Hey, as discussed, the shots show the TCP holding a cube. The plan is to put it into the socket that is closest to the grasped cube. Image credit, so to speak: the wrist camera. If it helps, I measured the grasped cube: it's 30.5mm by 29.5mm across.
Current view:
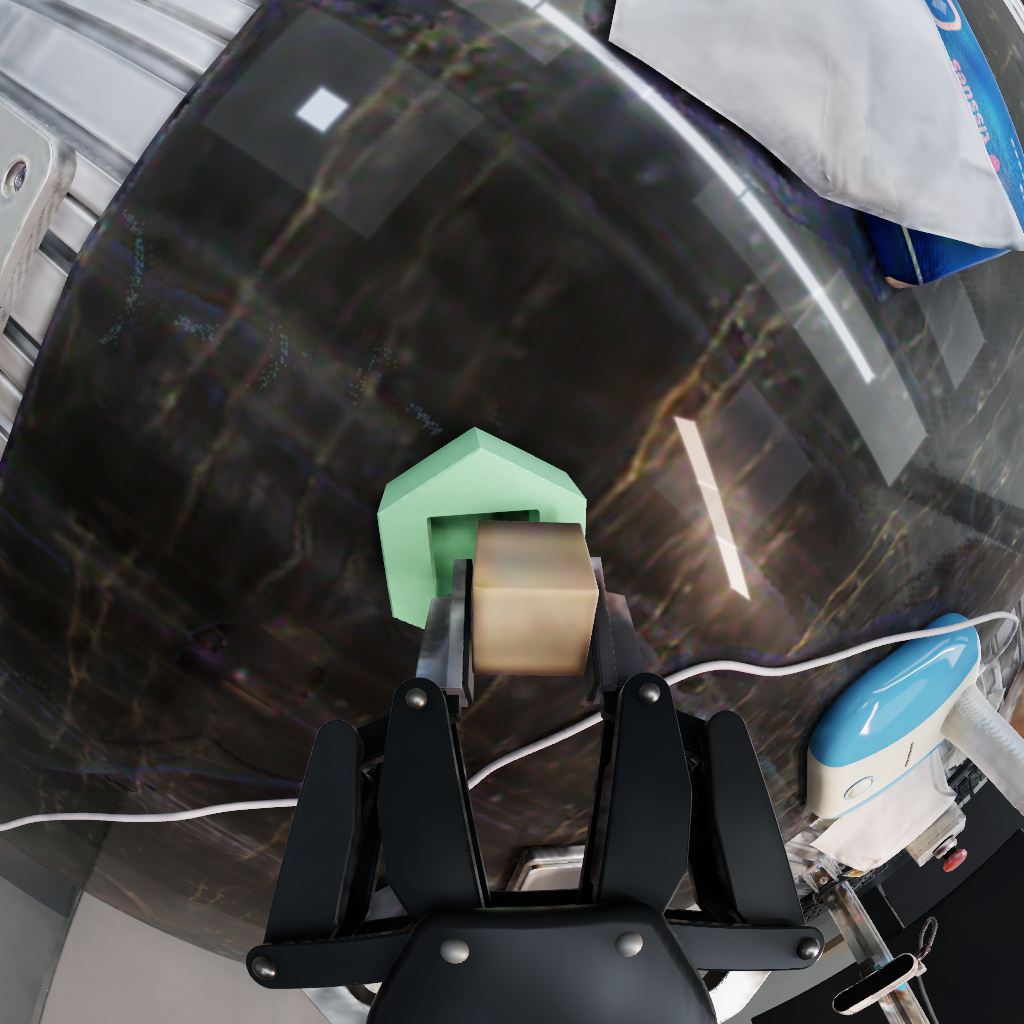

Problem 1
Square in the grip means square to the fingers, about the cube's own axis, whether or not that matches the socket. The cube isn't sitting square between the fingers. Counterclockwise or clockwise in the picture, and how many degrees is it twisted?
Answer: Clockwise, 3°
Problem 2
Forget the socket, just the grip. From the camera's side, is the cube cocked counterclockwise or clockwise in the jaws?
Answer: clockwise
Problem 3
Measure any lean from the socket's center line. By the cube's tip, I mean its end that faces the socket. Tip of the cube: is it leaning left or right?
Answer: Right.
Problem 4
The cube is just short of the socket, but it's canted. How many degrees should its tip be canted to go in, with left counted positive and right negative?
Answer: +8°
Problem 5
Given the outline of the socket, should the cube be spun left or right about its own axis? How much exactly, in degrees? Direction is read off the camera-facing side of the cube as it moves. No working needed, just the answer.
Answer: Left, 3°
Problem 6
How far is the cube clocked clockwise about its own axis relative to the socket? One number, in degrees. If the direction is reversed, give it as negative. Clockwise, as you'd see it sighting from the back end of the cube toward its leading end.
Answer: +3
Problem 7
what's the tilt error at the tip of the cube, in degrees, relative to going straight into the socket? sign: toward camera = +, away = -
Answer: +4°
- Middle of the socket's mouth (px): [485, 562]
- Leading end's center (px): [527, 562]
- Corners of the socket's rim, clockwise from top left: [426, 517], [539, 509], [539, 601], [436, 610]
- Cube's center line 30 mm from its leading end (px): [531, 626]
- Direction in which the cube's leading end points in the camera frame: [-0.01, -0.47, 0.88]
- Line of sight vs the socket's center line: 28°
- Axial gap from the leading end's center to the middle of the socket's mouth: 0.3 cm
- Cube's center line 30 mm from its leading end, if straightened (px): [545, 616]
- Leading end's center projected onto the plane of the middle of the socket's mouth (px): [525, 557]
